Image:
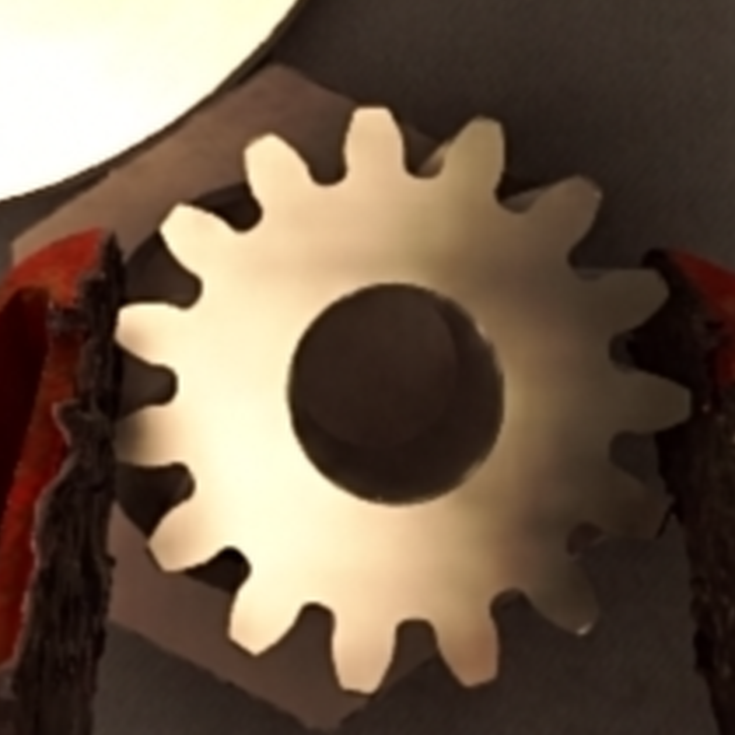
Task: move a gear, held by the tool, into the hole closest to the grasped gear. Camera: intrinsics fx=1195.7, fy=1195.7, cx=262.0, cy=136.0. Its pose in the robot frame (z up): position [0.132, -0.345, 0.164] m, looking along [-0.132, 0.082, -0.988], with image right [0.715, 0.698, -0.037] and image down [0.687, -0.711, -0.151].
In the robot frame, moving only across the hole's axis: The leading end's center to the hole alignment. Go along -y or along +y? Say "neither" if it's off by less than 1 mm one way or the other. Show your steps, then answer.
Move right ≈ -7.1 mm, along [0.72, 0.70, 0.00]
Move down in the image ≈ 2.6 mm, along [0.70, -0.72, 0.00]
y: -7.1 × 0.7 + 2.6 × -0.72 = -6.8 mm
Final answer: -y
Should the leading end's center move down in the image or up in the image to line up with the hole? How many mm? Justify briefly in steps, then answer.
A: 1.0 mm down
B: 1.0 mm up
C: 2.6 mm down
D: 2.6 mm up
Leading end at (374, 363), hole at (299, 384)
Gap along the axis ≈ 12.5 mm
Pushed straight in, it lands at (367, 359)
Its miss has a component of 25.1 px up in the image
Scale that way ≈ 9.84 px/mm
Offset = 25.1 / 9.84 = 2.6 mm
Final answer: C
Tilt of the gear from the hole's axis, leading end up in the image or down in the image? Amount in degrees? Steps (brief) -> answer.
Leading end at (374, 363)
20 mm back along its center line: (389, 385)
If it were straight, that would be at (388, 373)
The difference has a component of 12.4 px down in the image
At about 13.3 px/mm, that's 12.4 / 13.3 = 0.9 mm
Its rear end leans asin(0.9 / 20) = 3° that way, so its leading end points up in the image
Final answer: 3° up
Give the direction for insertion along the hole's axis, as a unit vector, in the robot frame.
[0.00, 0.00, -1.00]
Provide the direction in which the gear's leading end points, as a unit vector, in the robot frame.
[-0.03, 0.03, -1.00]
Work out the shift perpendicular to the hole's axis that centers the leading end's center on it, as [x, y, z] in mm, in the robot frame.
[-3.3, -6.8, 0.0]
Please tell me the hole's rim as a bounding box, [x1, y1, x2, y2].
[88, 171, 515, 606]
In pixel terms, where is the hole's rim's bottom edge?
(300, 609)
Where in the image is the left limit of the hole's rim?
(85, 383)
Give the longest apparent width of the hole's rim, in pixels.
436
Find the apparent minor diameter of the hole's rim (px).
425
